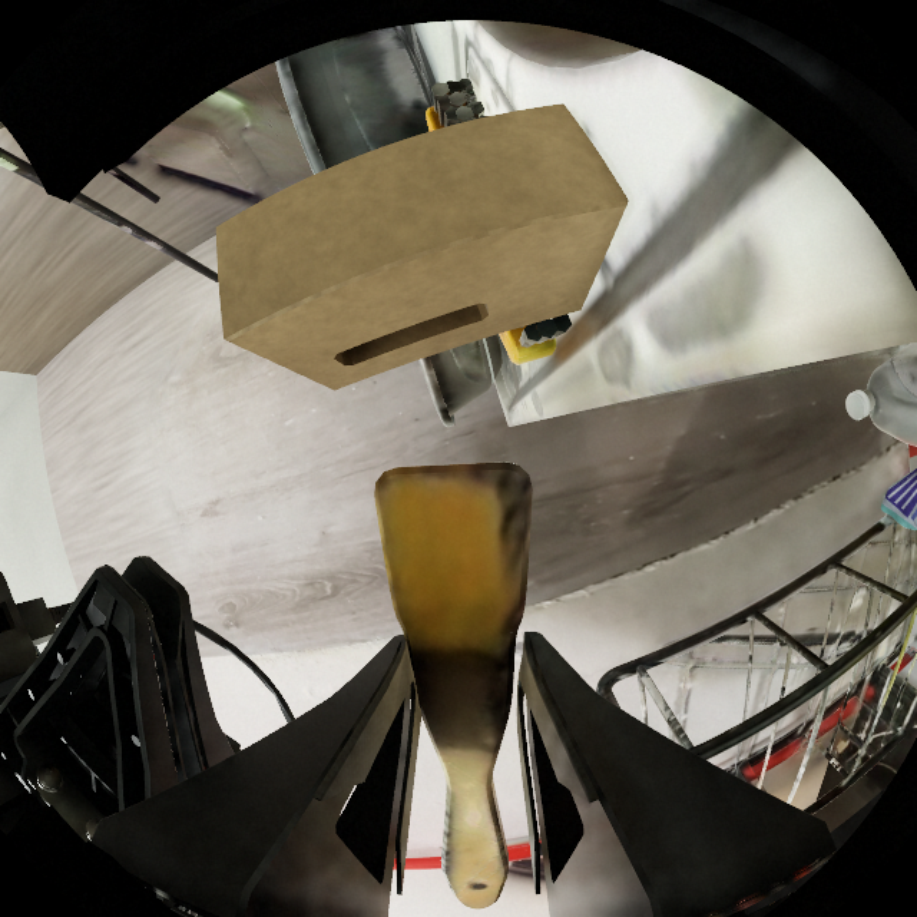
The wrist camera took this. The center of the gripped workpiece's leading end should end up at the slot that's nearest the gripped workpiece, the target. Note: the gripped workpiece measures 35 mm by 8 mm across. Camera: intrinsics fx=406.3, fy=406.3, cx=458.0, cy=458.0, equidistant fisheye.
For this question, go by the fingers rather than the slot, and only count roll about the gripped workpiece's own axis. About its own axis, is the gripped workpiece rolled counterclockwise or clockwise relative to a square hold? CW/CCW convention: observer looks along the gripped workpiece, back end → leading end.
counterclockwise
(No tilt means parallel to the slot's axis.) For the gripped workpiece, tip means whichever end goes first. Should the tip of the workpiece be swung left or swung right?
It should be swung left.
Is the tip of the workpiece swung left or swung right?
It's swung right.
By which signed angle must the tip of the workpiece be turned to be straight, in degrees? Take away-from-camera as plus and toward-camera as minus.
+4°
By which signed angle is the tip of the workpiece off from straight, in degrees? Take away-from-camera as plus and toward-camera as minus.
-4°
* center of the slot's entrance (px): x=411, y=335
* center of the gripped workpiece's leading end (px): x=450, y=464
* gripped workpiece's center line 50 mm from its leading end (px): x=464, y=667
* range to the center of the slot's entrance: 9.7 cm
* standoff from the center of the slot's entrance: 31.6 mm
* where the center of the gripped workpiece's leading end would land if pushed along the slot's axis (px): x=411, y=335
